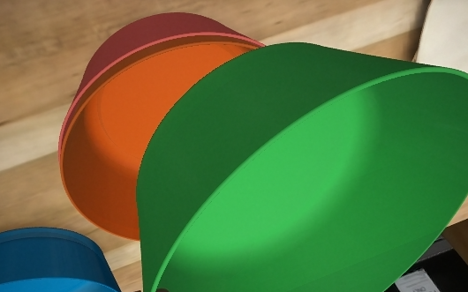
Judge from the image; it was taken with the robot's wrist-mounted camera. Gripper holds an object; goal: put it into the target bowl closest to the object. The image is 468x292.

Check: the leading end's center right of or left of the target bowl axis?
Right
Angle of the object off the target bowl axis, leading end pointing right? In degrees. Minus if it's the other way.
-10
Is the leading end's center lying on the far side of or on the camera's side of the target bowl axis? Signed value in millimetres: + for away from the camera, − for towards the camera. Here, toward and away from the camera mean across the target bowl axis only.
-16.4
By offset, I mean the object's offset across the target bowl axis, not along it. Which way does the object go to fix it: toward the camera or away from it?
Away from the camera, 16.4 mm.
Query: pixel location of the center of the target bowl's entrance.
[200, 162]
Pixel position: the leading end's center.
[258, 164]
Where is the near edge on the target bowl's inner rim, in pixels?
[144, 59]
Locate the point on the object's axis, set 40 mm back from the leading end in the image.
[321, 237]
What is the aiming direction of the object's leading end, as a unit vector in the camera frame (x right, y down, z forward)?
[-0.47, -0.60, 0.65]
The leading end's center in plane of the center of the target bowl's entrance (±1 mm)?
No
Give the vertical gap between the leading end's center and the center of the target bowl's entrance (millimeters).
29.8 mm
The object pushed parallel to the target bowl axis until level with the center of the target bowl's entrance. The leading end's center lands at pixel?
[233, 118]
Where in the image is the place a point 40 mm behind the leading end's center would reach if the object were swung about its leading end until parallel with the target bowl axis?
[303, 248]
